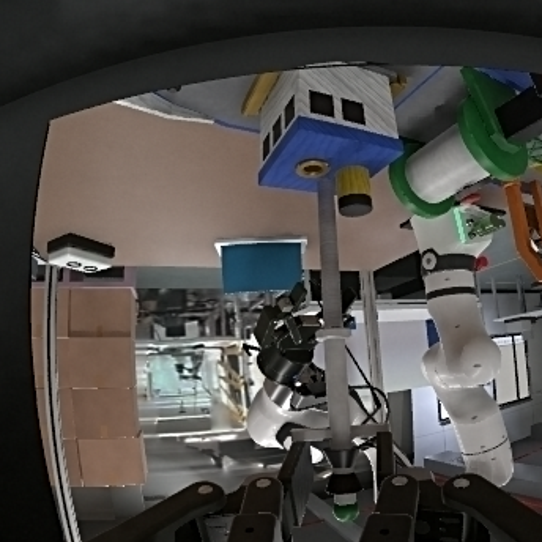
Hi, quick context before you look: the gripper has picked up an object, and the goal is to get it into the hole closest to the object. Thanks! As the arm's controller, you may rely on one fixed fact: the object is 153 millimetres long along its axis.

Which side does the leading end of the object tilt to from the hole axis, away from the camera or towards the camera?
Away
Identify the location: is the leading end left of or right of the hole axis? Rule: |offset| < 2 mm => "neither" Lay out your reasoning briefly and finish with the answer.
Leading end at (325, 179), hole at (312, 170)
Gap along the axis ≈ 5.4 mm
Pushed straight in, it lands at (324, 169)
Its miss has a component of 11.8 px right
Scale that way ≈ 2.08 px/mm
Offset = 11.8 / 2.08 = 5.7 mm
Answer: Right
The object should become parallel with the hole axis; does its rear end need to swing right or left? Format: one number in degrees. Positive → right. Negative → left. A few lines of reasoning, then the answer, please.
Leading end at (325, 179)
50 mm back along its center line: (330, 279)
If it were straight, that would be at (332, 282)
The difference has a component of 2.2 px left
At about 2.29 px/mm, that's 2.2 / 2.29 = 1.0 mm
Its rear end leans asin(1.0 / 50) = 1° that way, so its leading end points right
Answer: 1
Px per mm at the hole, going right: 2.1
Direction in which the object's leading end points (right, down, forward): [-0.07, -0.96, 0.27]
